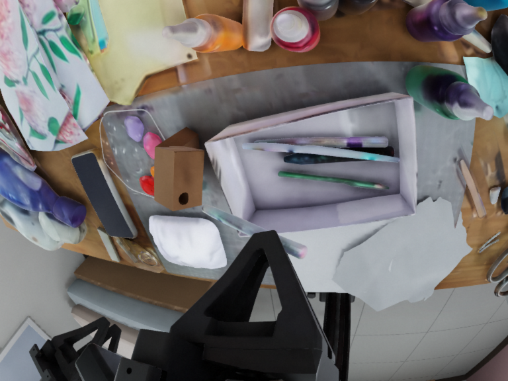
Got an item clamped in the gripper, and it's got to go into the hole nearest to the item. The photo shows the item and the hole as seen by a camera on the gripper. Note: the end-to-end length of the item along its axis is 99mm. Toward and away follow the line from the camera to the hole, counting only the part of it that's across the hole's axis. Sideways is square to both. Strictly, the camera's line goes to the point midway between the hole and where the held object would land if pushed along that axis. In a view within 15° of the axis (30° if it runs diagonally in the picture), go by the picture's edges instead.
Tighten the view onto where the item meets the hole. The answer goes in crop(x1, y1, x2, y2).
crop(140, 150, 240, 250)
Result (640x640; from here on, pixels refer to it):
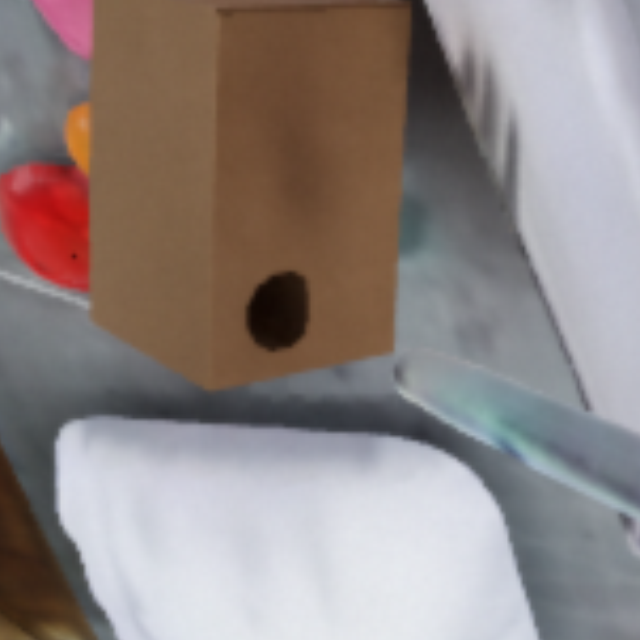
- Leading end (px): (408, 368)
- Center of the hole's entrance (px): (281, 311)
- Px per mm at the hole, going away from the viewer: 5.8
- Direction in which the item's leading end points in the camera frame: [-0.69, -0.21, 0.69]
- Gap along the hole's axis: 24.7 mm
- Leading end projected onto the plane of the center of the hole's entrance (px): (298, 317)
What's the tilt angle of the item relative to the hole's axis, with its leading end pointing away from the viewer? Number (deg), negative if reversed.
6
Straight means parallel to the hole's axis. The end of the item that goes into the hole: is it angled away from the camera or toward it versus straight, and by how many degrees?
Away from the camera, 6°
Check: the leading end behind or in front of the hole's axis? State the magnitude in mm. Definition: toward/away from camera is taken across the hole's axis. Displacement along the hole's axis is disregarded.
Behind, 3.1 mm
